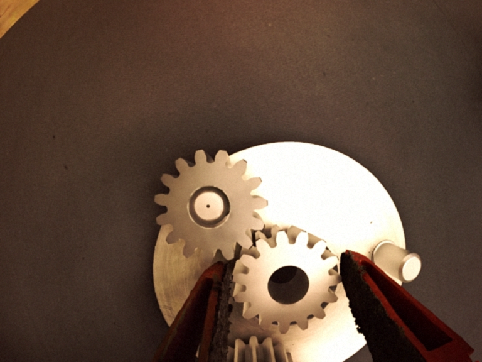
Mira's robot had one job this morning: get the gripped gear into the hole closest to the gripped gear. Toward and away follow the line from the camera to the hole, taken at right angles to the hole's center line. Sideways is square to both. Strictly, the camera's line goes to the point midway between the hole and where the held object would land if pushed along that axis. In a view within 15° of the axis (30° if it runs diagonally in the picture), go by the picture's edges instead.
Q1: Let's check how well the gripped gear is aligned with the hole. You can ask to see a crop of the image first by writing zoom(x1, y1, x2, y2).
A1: zoom(160, 110, 390, 340)
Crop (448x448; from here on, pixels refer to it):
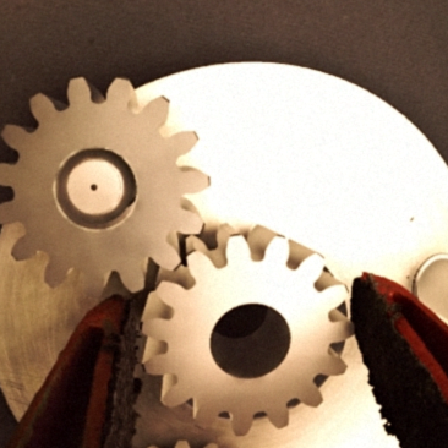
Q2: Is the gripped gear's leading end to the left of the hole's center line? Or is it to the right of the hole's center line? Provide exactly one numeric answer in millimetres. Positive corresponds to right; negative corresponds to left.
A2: -1
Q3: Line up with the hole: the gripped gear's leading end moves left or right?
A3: right
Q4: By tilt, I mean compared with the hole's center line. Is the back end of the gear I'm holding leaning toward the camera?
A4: Yes.
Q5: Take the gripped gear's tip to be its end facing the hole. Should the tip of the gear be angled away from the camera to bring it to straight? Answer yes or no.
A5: no
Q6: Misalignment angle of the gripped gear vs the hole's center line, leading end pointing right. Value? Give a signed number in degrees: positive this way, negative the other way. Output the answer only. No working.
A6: 0.1
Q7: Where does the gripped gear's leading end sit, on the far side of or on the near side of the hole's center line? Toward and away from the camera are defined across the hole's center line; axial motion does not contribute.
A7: near side
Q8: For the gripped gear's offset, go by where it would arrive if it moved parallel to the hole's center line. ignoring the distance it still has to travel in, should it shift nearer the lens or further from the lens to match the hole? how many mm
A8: further from the lens, 11 mm
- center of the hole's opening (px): (252, 337)
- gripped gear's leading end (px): (236, 308)
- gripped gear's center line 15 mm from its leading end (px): (244, 326)
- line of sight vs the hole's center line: 25.0 degrees
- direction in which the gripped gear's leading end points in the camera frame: [0.05, 0.09, 0.99]
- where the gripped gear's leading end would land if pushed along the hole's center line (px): (234, 304)
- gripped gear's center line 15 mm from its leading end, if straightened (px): (246, 331)
